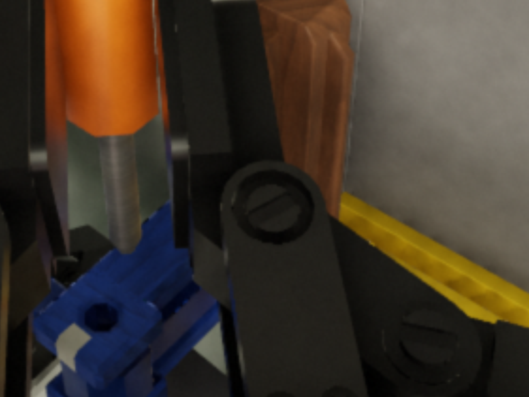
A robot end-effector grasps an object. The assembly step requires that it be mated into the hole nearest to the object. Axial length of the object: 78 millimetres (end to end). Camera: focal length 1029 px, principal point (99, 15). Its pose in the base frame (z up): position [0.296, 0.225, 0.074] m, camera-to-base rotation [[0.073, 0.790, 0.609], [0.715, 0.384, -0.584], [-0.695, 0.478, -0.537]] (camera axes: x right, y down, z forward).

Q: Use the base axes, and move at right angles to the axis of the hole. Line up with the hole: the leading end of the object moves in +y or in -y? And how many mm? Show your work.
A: Move right ≈ -6.2 mm, along [0.00, 0.67, -0.74]
Move away from the camera ≈ -1.4 mm, along [0.00, -0.74, -0.67]
y: -6.2 × 0.67 + -1.4 × -0.74 = -3.1 mm
Answer: -y, 3.1 mm
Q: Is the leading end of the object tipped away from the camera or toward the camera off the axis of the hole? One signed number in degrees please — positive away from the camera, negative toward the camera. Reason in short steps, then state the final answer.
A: Leading end at (126, 249)
50 mm back along its center line: (106, 38)
If it were straight, that would be at (109, 40)
The difference has a component of 2.8 px away from the camera
At about 4.0 px/mm, that's 2.8 / 4.0 = 0.7 mm
Its tail end leans asin(0.7 / 50) = 1° that way, so its leading end points toward the camera
Answer: -1
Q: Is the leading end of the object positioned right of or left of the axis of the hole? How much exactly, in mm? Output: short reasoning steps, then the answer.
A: Leading end at (126, 249), hole at (100, 313)
Gap along the axis ≈ 16.5 mm
Pushed straight in, it lands at (131, 304)
Its miss has a component of 31.6 px right
Scale that way ≈ 5.13 px/mm
Offset = 31.6 / 5.13 = 6.2 mm
Answer: Right, 6.2 mm
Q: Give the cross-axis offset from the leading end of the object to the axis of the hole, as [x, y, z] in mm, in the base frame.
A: [0.0, -3.1, 5.5]
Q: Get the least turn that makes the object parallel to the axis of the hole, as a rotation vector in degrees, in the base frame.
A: [0, 0, -1]
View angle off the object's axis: 41°
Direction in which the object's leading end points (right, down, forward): [0.08, 0.80, 0.60]
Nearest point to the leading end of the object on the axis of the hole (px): (94, 258)
